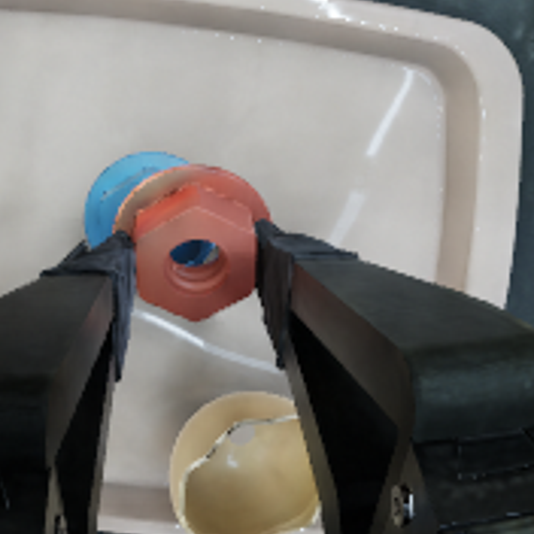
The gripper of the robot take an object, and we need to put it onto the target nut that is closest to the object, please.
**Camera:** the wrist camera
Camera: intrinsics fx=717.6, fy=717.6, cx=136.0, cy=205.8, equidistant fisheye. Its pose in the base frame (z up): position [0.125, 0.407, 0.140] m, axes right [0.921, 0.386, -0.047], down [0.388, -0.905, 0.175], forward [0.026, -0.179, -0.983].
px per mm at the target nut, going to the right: 4.3
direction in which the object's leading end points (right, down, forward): [0.02, -0.44, 0.90]

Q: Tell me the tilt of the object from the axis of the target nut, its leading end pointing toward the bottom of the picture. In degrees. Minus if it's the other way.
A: -16

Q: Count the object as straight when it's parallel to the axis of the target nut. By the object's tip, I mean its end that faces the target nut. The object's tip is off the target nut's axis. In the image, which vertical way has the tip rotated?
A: Up

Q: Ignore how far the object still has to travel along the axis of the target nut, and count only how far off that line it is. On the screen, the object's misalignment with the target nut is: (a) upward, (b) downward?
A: (a) upward

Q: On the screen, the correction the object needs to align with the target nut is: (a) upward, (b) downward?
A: (b) downward

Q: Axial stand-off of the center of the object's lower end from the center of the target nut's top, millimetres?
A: Can't tell exactly from nearly end-on: roughly 10 to 27 mm. A look from the side would help.

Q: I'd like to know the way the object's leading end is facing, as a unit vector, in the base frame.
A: [-0.13, 0.24, -0.96]

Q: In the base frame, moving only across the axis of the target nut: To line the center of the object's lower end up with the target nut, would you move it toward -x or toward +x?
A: -x

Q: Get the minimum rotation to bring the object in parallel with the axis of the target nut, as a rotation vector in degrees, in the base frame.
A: [-14, -8, 0]
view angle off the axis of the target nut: 12 degrees
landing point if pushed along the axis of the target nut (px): [191, 223]
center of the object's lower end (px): [192, 236]

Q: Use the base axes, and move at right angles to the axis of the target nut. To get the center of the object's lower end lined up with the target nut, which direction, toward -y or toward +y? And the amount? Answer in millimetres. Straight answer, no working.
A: -y, 5.2 mm
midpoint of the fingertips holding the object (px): [193, 244]
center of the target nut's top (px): [150, 229]

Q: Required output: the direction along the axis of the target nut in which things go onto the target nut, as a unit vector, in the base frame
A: [0.00, 0.00, -1.00]
